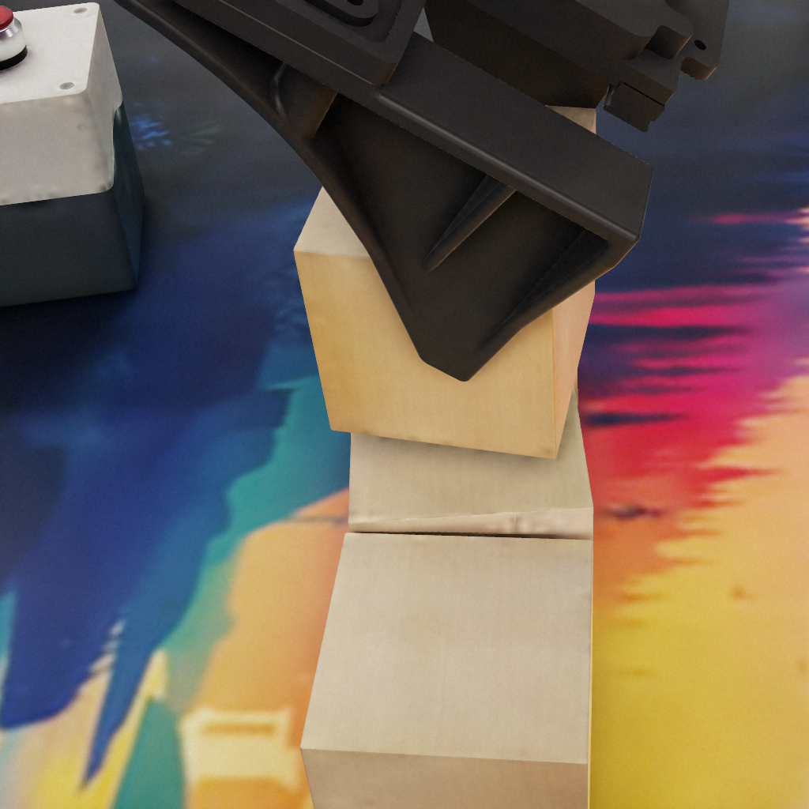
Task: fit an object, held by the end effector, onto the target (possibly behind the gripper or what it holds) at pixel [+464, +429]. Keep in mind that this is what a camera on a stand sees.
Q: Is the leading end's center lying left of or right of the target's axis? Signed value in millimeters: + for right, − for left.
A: 1.9

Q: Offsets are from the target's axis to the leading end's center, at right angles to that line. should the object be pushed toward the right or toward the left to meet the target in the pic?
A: toward the left

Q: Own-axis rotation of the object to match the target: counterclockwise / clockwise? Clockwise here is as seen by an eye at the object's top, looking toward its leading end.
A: Counterclockwise

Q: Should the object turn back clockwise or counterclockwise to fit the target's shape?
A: counterclockwise

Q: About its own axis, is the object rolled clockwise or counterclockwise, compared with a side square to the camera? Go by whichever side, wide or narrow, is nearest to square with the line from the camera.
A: Clockwise

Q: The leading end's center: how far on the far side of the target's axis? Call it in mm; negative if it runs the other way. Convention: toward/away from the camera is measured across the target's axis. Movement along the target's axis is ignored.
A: 18.5

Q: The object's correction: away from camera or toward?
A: Toward the camera.

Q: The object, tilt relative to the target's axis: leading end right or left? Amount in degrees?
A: Right, 1°

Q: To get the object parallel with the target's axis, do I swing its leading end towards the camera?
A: Yes

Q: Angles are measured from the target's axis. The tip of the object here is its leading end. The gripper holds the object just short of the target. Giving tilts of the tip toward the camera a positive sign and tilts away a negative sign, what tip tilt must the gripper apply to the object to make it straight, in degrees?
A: +7°

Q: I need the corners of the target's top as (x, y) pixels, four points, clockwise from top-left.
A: (352, 362), (569, 347), (595, 507), (346, 523)

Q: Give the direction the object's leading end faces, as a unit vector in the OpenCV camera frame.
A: [0.10, 0.67, 0.73]

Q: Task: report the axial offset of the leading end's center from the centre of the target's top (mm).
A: 7.3 mm

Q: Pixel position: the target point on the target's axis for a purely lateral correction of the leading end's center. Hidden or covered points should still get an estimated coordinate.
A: (463, 407)

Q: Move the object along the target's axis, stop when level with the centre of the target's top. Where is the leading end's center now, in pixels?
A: (468, 382)
